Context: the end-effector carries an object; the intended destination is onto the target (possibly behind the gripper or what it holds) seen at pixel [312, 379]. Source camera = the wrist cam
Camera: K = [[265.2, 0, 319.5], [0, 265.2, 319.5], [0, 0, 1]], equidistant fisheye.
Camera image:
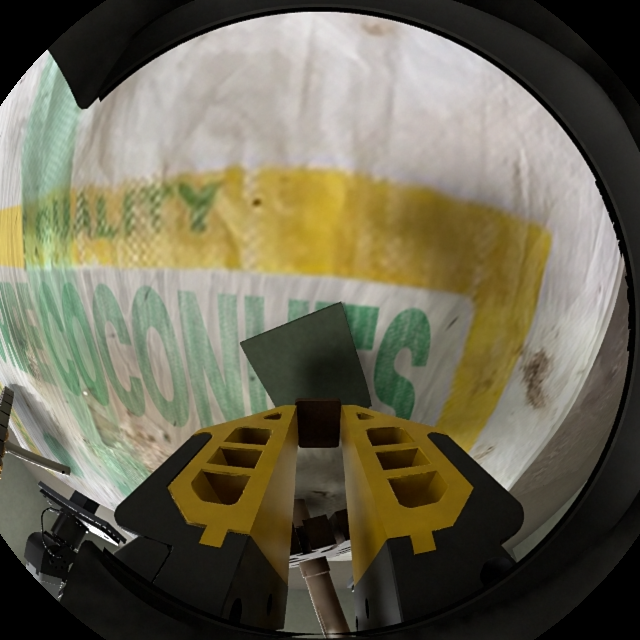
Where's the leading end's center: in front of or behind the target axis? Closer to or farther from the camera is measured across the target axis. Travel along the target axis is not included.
Behind

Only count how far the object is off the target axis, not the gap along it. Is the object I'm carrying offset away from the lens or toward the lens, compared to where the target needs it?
It's offset away from the lens.

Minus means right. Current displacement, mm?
-3 mm

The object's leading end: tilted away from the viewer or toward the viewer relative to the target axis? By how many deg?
Away, 3°

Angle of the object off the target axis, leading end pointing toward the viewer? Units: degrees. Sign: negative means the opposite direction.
-3
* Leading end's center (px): [318, 423]
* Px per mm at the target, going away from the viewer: 1.8
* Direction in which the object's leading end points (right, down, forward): [0.00, -0.33, 0.94]
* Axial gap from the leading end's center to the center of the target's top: 26 mm
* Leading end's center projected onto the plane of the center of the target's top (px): [318, 383]
